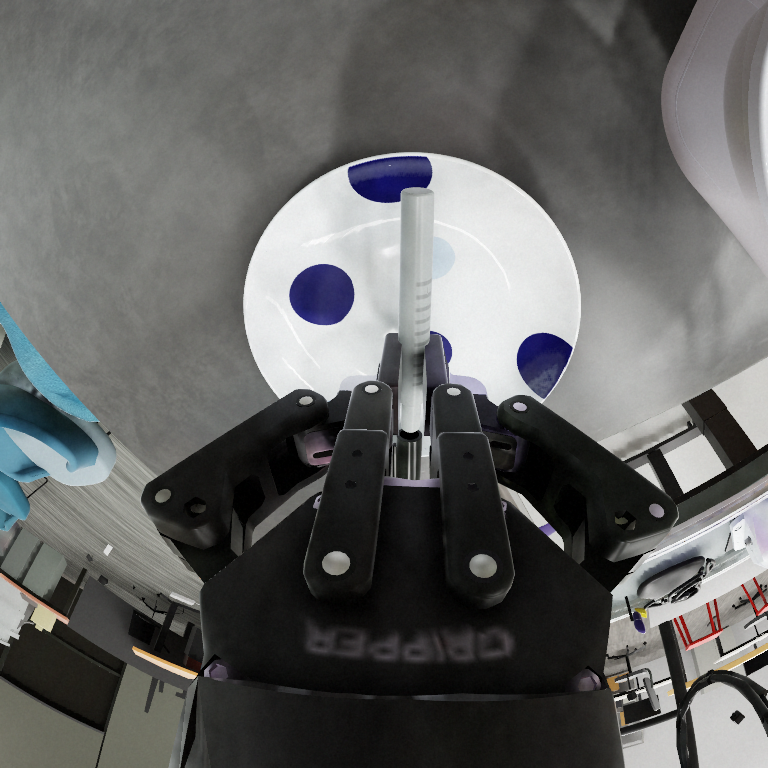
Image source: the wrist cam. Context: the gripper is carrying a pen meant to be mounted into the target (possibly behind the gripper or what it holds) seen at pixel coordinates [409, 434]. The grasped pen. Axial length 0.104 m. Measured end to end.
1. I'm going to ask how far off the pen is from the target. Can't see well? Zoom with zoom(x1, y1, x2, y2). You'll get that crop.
zoom(340, 350, 440, 450)
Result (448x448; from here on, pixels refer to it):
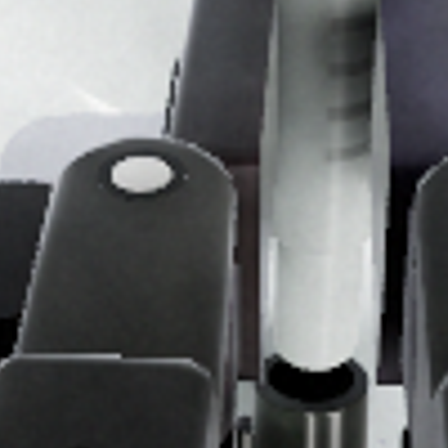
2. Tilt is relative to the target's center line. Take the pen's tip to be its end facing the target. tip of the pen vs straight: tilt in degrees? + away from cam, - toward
+16°
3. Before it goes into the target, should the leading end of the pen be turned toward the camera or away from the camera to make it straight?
toward
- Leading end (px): (315, 337)
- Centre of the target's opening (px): (310, 377)
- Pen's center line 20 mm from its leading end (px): (321, 197)
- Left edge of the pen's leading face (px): (273, 335)
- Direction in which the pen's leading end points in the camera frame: [0.02, 0.73, 0.68]
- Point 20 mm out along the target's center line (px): (317, 208)
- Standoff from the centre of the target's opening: 5.0 mm
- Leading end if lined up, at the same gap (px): (312, 336)
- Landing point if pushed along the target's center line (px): (313, 378)
